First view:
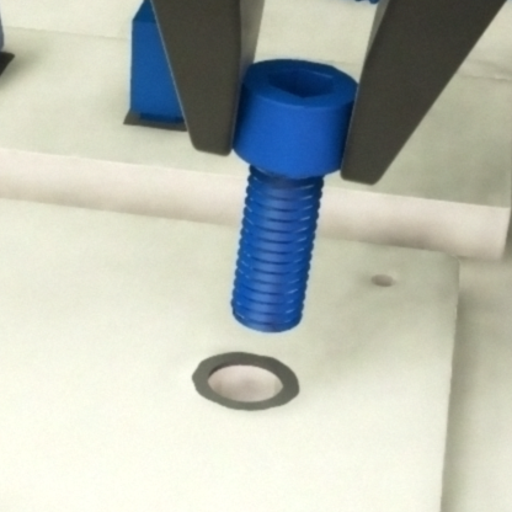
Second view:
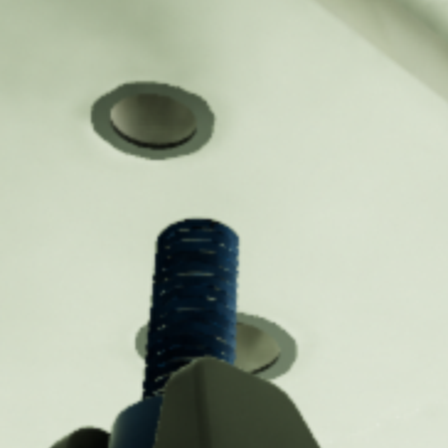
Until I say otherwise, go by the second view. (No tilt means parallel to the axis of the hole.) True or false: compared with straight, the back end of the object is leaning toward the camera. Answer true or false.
true
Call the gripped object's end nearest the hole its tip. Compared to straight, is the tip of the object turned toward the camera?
No
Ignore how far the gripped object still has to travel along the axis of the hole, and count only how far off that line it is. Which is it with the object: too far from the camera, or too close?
Too far from the camera, 1 mm.
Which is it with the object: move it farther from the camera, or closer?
Move it closer to the camera, 1 mm.
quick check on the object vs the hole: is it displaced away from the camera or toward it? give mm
away from the camera, 1 mm
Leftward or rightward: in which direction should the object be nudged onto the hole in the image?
Leftward
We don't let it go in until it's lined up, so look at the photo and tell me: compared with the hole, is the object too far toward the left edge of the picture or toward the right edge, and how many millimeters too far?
Toward the right edge, 6 mm
